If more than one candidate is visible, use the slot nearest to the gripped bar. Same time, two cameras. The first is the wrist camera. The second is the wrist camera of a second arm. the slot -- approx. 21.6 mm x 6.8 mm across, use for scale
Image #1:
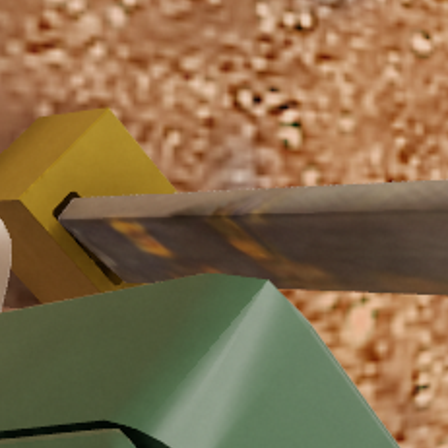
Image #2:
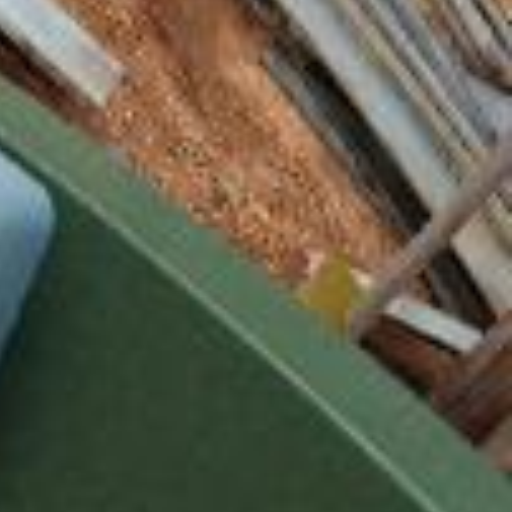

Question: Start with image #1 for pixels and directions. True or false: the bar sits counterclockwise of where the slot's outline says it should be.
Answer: True.
